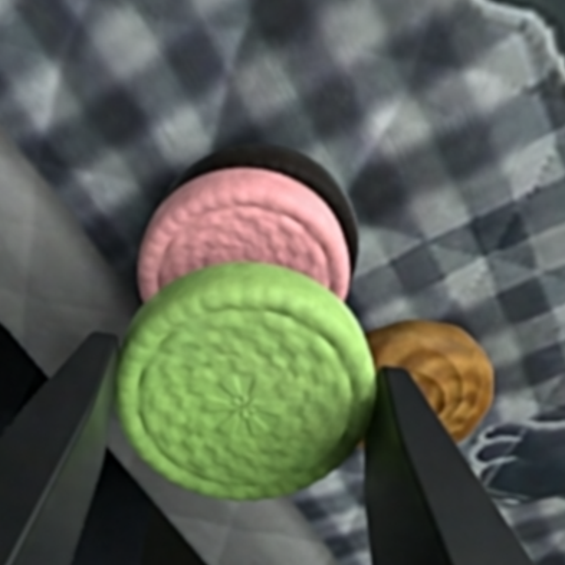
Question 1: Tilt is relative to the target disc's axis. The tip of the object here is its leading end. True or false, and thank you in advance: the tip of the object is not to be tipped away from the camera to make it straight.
True
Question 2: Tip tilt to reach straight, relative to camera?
6° toward the camera.
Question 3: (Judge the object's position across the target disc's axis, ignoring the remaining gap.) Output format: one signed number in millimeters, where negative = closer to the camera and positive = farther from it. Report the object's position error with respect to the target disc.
8.2
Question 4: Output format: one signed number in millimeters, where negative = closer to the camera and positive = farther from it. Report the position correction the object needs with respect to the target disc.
-8.2
